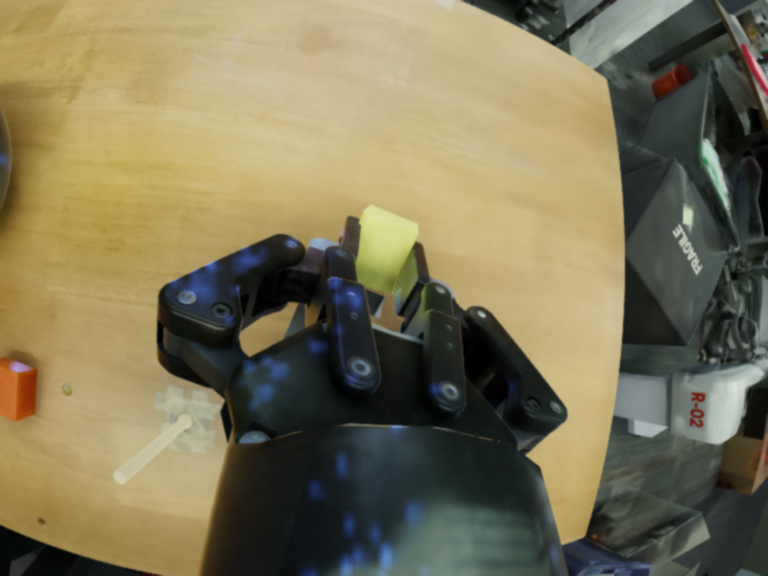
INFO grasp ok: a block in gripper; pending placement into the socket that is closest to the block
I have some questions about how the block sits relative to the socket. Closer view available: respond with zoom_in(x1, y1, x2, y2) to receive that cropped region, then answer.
zoom_in(290, 190, 430, 330)
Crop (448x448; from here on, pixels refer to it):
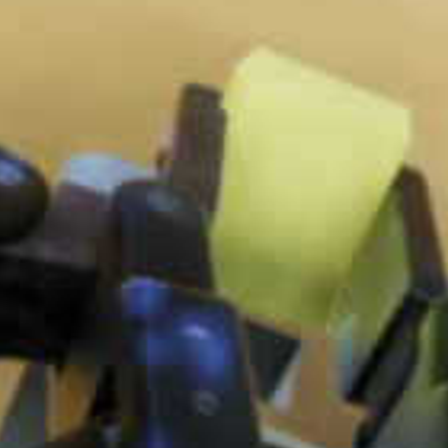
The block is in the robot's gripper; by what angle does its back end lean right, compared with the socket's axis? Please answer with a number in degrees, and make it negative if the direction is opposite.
-4
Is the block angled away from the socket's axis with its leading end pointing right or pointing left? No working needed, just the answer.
Right
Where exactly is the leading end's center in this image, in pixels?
[247, 280]
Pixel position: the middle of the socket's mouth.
[214, 339]
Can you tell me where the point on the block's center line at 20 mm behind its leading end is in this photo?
[295, 168]
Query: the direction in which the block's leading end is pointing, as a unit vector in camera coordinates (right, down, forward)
[-0.39, 0.87, 0.32]
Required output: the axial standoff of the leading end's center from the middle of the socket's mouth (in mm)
11.0
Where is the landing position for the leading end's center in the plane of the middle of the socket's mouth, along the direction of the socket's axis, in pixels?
[218, 337]
